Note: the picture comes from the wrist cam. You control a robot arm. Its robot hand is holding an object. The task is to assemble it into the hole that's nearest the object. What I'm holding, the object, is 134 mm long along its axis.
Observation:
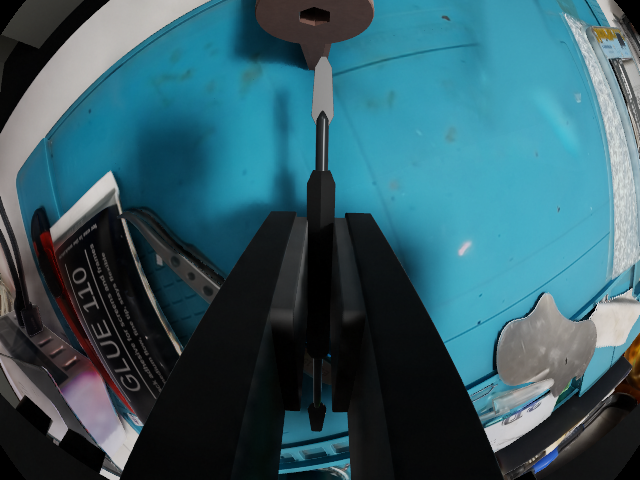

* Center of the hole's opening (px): [314, 16]
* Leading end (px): [323, 56]
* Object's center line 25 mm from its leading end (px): [321, 157]
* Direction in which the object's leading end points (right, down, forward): [0.02, -0.95, -0.32]
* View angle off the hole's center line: 52°
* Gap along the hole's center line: 12.6 mm
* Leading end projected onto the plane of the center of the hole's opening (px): [323, 17]
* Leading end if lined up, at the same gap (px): [313, 55]
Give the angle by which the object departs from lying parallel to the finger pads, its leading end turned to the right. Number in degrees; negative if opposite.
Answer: 0
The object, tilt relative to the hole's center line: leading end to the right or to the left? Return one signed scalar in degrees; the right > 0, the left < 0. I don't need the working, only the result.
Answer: +1
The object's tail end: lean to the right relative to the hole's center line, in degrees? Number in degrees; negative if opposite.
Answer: -1
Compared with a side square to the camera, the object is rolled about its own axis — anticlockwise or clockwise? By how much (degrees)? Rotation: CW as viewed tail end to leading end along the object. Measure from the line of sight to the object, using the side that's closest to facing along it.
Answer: 1° anticlockwise
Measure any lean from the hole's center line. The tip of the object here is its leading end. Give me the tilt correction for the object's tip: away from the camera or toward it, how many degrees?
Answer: Away from the camera, 8°
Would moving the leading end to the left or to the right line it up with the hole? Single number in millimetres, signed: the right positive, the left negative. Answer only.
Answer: -2.3
